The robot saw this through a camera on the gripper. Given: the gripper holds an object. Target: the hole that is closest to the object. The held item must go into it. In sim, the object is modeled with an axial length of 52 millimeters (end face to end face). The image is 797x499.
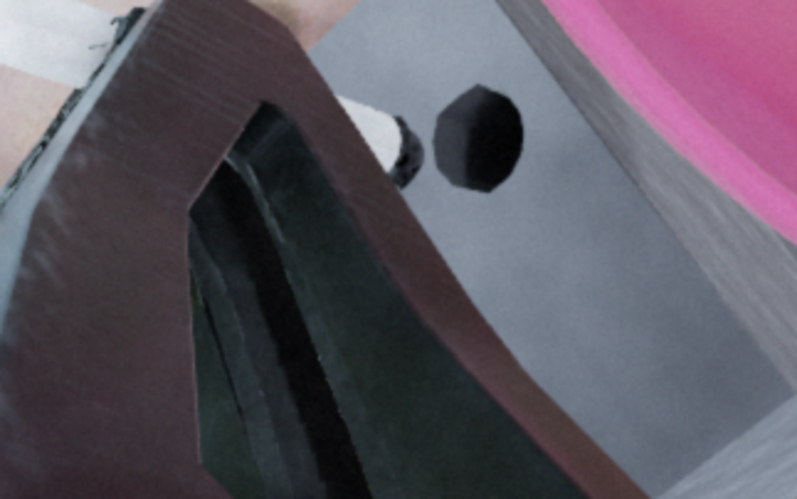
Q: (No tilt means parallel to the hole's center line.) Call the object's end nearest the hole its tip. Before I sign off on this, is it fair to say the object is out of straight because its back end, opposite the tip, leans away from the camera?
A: Yes

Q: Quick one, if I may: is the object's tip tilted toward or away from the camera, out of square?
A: Toward

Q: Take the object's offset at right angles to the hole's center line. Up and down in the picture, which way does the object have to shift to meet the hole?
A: Up

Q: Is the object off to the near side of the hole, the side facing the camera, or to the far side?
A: near
